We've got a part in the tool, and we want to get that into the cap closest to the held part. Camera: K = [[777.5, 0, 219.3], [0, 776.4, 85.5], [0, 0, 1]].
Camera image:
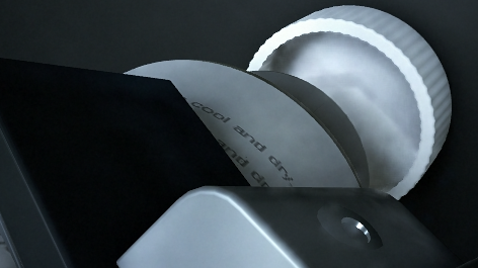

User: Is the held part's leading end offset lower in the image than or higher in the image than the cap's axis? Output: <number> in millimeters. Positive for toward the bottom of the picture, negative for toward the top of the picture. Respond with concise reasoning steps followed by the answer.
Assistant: Leading end at (270, 168), cap at (331, 119)
Gap along the axis ≈ 21.0 mm
Pushed straight in, it lands at (316, 129)
Its miss has a component of 12.4 px toward the bottom of the picture
Scale that way ≈ 4.81 px/mm
Offset = 12.4 / 4.81 = 2.6 mm
Answer: +2.6
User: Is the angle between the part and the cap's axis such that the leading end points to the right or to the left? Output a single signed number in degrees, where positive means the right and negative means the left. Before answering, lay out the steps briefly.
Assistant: Leading end at (270, 168)
10 mm back along its center line: (247, 189)
If it were straight, that would be at (243, 190)
The difference has a component of 3.8 px to the right
At about 5.65 px/mm, that's 3.8 / 5.65 = 0.7 mm
Its tail end leans asin(0.7 / 10) = 4° that way, so its leading end points to the left
Answer: -4
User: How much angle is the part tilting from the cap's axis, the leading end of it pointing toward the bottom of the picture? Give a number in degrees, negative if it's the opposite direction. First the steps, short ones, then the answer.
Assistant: Leading end at (270, 168)
10 mm back along its center line: (247, 189)
If it were straight, that would be at (243, 190)
The difference has a component of 2.5 px toward the top of the picture
At about 5.59 px/mm, that's 2.5 / 5.59 = 0.4 mm
Its tail end leans asin(0.4 / 10) = 2° that way, so its leading end points toward the bottom of the picture
Answer: +2
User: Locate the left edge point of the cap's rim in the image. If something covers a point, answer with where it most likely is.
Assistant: (249, 104)
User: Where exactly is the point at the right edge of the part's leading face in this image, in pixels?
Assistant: (369, 187)
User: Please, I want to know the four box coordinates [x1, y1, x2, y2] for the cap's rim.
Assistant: [250, 31, 421, 203]
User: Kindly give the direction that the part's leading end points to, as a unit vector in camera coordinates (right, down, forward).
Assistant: [0.42, -0.24, 0.87]
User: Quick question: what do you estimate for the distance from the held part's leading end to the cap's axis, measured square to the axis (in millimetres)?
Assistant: 3.9 mm
